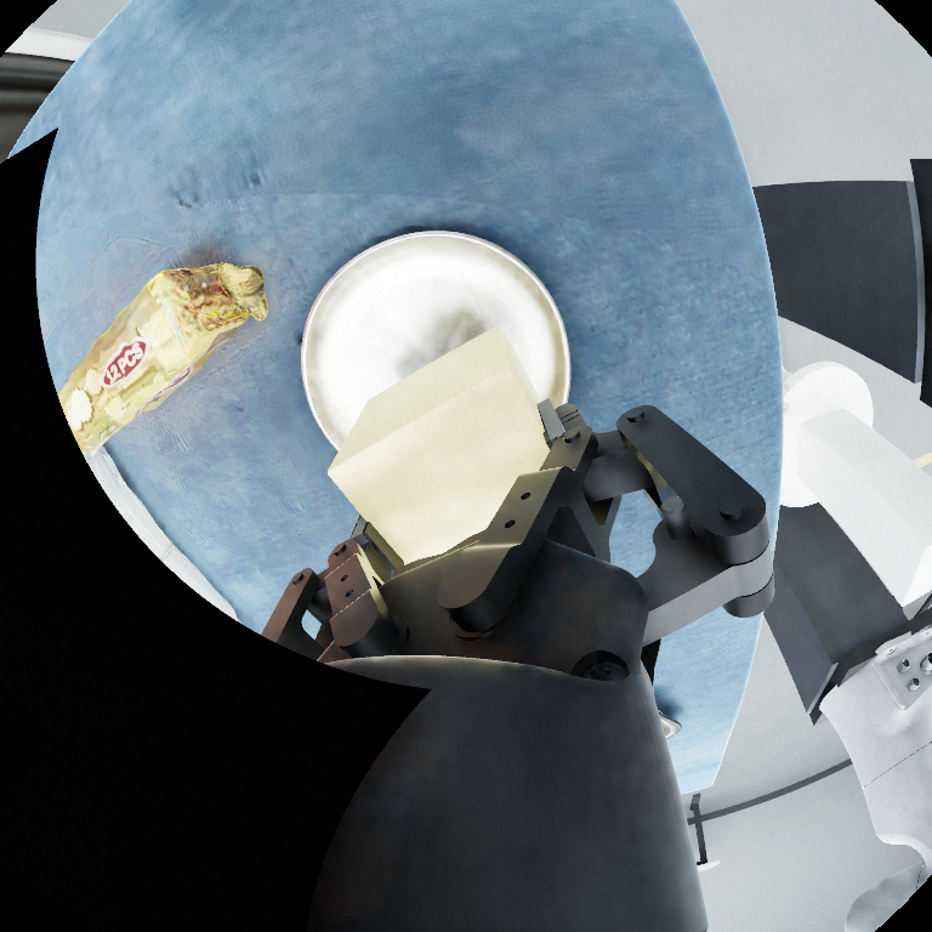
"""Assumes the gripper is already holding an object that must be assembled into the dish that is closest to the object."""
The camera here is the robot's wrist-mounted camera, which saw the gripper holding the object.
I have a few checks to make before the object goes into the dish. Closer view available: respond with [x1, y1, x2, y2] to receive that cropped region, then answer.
[270, 120, 830, 680]
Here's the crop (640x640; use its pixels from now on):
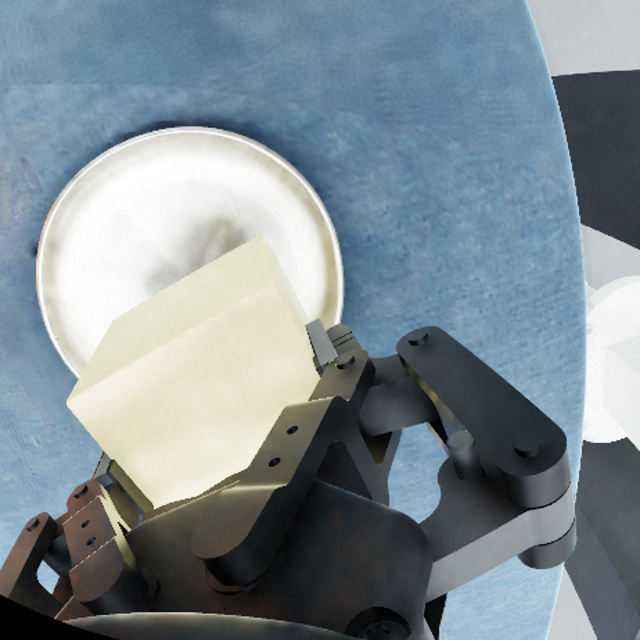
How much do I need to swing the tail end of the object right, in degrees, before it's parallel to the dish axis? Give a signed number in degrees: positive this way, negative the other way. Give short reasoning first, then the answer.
Leading end at [228, 346]
50 mm back along its center line: [228, 407]
If it were straight, that would be at [216, 409]
The difference has a component of 10.8 px right
At about 3.02 px/mm, that's 10.8 / 3.02 = 3.6 mm
Its tail end leans asin(3.6 / 50) = 4° that way, so its leading end points left
Answer: -4
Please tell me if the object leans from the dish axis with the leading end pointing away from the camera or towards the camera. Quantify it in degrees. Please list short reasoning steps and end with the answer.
Leading end at [228, 346]
50 mm back along its center line: [228, 407]
If it were straight, that would be at [216, 409]
The difference has a component of 5.2 px towards the camera
At about 2.58 px/mm, that's 5.2 / 2.58 = 2.0 mm
Its tail end leans asin(2.0 / 50) = 2° that way, so its leading end points away from the camera
Answer: 2° away
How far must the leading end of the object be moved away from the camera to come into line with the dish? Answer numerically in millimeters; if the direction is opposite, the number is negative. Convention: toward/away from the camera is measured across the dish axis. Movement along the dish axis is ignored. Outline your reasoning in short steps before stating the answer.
Leading end at [228, 346], dish at [185, 293]
Gap along the axis ≈ 5.9 mm
Pushed straight in, it lands at [229, 340]
Its miss has a component of 31.2 px away from the camera
Scale that way ≈ 2.18 px/mm
Offset = 31.2 / 2.18 = 14.3 mm
Answer: -14.3
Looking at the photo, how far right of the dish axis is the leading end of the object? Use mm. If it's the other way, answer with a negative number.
24.0
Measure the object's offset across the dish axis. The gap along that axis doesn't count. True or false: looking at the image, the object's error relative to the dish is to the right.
True
